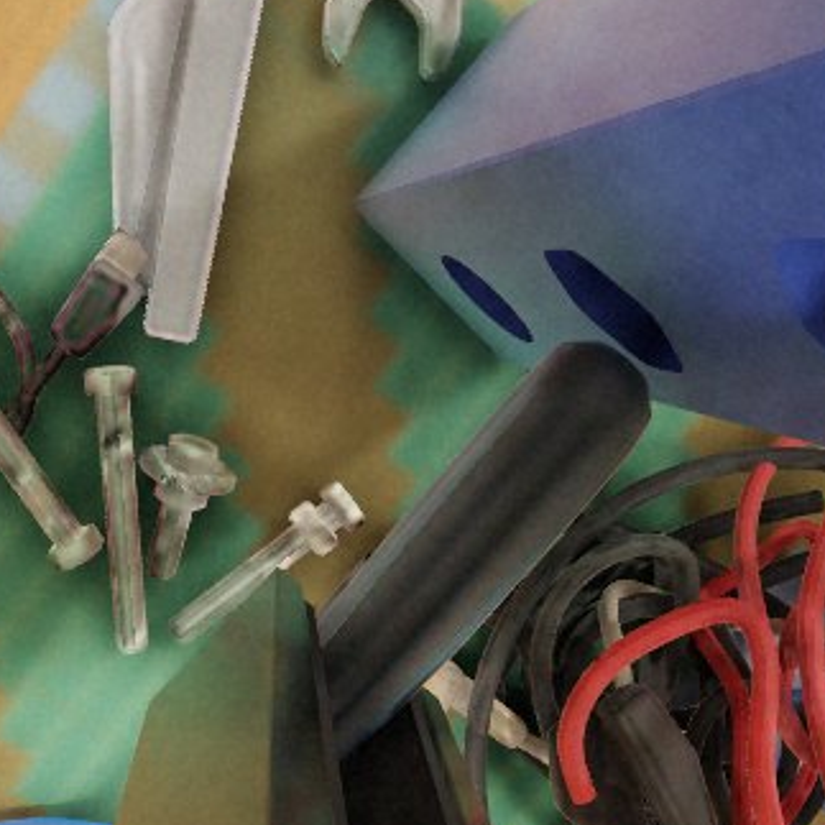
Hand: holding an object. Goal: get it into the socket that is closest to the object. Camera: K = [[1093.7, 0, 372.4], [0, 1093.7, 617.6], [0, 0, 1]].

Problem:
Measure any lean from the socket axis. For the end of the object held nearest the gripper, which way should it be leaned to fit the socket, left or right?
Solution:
left

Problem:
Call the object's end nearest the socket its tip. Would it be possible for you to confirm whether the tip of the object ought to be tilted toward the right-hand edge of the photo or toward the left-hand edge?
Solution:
It ought to be tilted toward the right-hand edge.

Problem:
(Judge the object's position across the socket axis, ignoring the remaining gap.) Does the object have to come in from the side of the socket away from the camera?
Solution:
No

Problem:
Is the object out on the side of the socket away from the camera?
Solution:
No

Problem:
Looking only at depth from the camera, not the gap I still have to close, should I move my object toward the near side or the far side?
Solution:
Toward the far side.

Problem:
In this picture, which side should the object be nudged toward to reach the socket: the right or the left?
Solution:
It should be nudged toward the left.

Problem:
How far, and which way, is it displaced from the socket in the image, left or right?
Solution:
4.6 mm right

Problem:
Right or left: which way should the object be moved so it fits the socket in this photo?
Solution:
left

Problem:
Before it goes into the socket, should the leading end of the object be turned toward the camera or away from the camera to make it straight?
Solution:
toward

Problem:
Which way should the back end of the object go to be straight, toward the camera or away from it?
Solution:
Away from the camera, by 2°.

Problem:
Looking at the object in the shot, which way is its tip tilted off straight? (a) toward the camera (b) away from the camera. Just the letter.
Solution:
b
